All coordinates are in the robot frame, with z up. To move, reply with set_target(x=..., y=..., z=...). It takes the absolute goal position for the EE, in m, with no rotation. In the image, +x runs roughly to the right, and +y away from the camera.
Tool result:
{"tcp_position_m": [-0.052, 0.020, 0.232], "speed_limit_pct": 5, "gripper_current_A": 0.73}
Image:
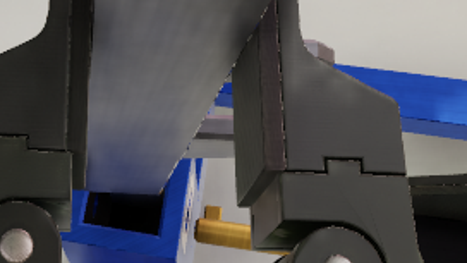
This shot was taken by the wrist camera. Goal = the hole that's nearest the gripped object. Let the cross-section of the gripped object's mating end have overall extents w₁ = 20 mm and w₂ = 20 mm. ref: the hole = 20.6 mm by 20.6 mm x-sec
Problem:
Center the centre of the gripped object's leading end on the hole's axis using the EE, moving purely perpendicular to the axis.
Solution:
set_target(x=-0.053, y=0.018, z=0.232)

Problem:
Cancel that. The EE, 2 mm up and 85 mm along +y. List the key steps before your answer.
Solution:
Now at [-0.052, 0.020, 0.232]
Move by [0.000, 0.085, 0.002]
x: -0.052 + 0.000 = -0.052
y: 0.020 + 0.085 = 0.105
z: 0.232 + 0.002 = 0.234
Final answer: set_target(x=-0.052, y=0.105, z=0.234)
